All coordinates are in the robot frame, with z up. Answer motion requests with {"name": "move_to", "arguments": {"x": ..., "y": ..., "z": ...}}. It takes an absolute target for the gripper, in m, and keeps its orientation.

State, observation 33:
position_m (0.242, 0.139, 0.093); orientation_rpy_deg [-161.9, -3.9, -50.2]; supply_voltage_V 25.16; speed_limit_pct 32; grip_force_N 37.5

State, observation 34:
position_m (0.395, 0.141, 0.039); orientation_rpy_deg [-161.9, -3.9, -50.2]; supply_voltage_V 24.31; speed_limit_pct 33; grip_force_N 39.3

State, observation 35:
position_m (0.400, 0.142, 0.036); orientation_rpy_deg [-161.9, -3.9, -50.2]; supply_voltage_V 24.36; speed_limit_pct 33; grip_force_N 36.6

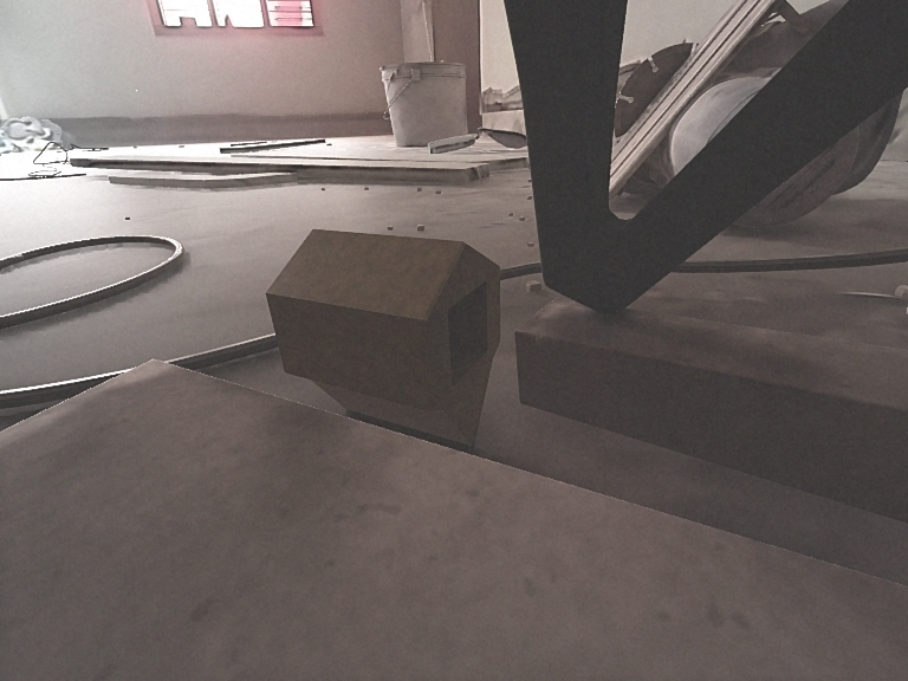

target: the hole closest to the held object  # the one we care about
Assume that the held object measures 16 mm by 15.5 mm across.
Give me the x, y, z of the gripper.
(0.400, 0.142, 0.036)

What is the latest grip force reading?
36.6 N
